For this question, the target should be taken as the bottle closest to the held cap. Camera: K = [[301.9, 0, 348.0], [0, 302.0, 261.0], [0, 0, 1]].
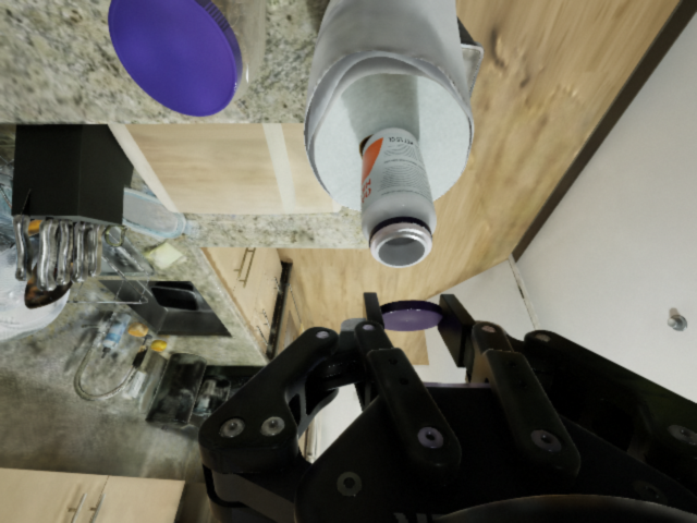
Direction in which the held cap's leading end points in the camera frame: [0.02, -0.87, 0.50]
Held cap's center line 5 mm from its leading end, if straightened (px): (408, 321)
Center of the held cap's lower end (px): (407, 312)
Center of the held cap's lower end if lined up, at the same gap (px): (407, 305)
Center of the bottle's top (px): (401, 252)
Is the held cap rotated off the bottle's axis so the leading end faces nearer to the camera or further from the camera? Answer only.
Nearer
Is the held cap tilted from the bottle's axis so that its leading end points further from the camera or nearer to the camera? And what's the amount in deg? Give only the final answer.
8° nearer
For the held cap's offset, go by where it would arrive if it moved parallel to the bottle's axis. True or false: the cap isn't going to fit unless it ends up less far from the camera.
True
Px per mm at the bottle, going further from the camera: 1.0
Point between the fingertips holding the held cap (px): (407, 307)
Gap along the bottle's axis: 36.7 mm
